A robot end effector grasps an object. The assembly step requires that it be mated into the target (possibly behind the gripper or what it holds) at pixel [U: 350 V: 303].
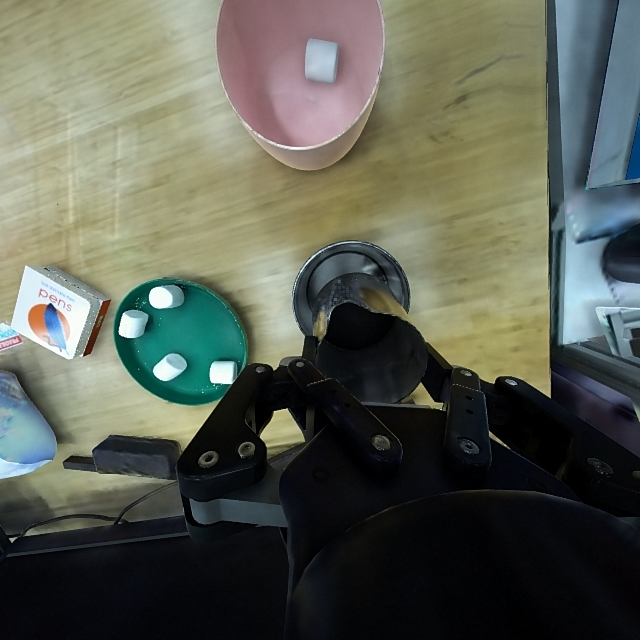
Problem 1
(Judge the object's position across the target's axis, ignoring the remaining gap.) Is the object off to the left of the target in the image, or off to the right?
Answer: It's off to the right.
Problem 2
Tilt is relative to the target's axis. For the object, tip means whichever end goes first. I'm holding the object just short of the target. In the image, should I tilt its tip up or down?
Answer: Down
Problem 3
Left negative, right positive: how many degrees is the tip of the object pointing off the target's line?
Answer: -2°
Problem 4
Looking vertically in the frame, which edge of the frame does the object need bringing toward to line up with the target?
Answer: The top edge
